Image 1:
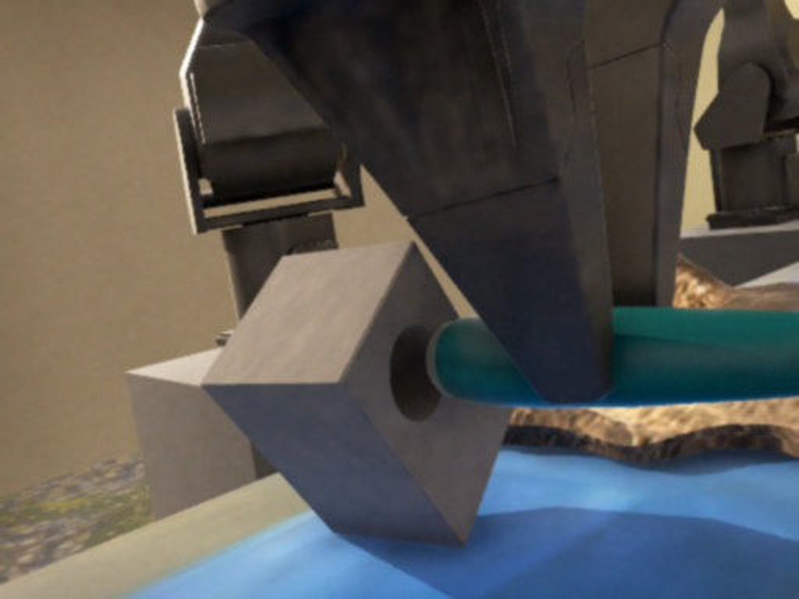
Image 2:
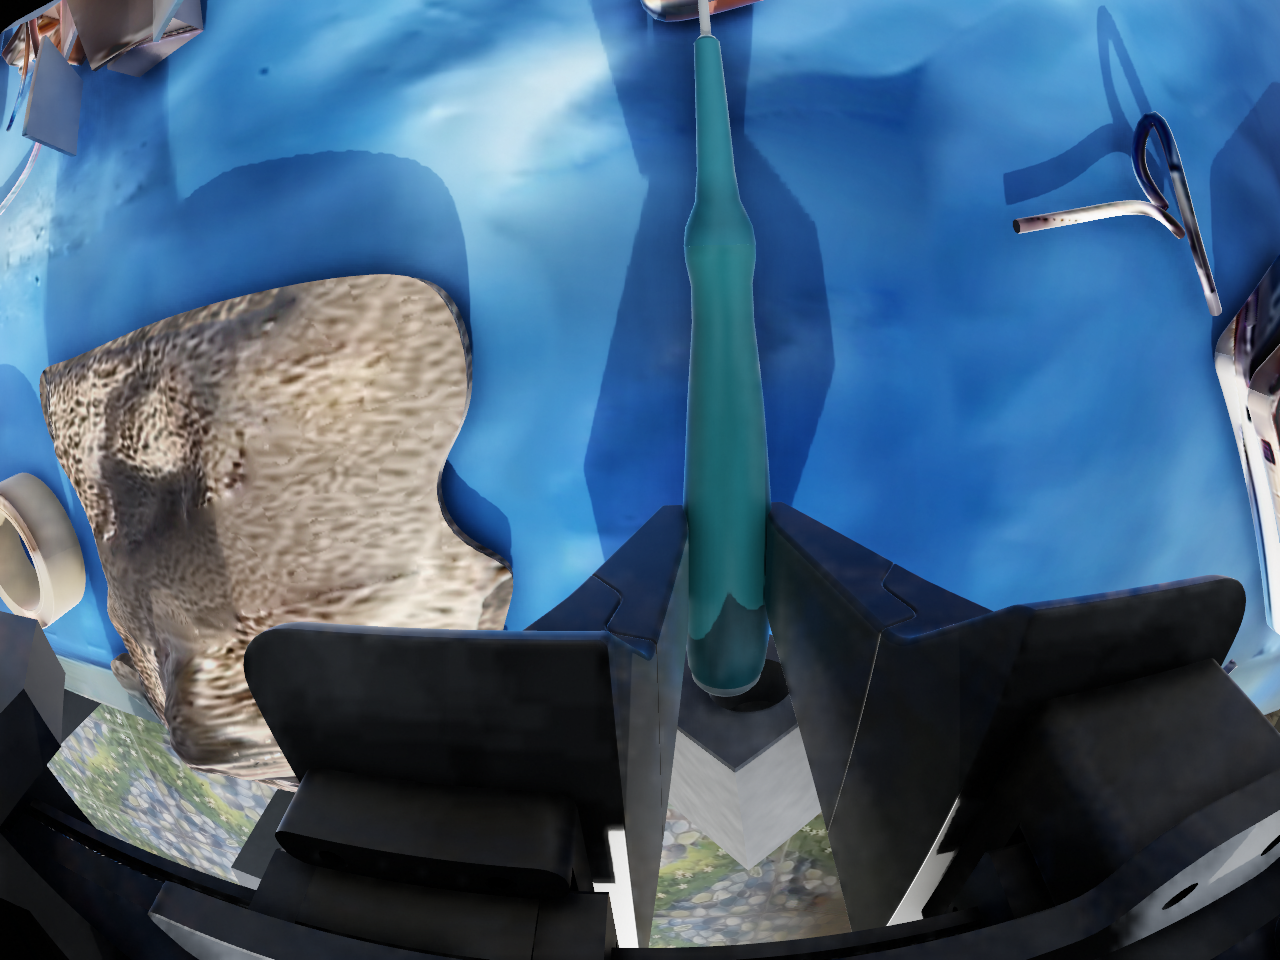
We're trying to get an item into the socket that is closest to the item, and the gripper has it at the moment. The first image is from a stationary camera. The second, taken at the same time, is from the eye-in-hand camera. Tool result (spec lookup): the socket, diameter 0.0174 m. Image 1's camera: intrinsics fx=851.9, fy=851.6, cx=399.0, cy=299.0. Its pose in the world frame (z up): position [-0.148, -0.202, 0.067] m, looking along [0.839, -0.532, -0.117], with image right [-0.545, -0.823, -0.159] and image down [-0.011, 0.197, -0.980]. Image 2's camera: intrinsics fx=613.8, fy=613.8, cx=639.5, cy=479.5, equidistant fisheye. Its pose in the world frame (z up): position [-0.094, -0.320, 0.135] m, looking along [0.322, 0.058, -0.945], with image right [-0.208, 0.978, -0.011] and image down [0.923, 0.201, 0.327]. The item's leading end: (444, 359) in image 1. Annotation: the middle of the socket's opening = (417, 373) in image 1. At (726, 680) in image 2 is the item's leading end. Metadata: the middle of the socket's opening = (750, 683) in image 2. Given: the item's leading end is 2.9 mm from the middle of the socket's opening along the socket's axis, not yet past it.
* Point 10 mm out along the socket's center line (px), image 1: (466, 372)
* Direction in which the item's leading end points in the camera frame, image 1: [-0.74, 0.06, 0.67]
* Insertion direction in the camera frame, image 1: [-0.82, 0.07, 0.57]
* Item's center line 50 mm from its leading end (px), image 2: (726, 437)
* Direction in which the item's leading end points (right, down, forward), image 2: [0.06, 0.94, 0.34]
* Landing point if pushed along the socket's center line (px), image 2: (727, 691)
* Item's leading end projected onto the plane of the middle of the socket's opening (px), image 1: (430, 360)
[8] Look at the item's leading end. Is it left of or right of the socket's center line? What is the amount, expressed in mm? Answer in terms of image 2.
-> Left, 4.8 mm
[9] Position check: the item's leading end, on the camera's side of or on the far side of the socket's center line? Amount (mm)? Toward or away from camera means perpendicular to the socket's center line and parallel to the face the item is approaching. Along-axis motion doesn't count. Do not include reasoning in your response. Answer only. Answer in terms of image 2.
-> Camera's side, 1.4 mm
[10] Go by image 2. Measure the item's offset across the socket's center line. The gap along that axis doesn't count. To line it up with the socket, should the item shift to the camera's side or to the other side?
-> the other side
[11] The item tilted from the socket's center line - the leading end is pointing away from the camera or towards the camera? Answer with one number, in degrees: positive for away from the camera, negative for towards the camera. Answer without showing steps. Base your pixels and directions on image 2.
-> 1
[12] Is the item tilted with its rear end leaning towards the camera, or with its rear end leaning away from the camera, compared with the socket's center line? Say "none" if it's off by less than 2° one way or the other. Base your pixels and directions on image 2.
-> none
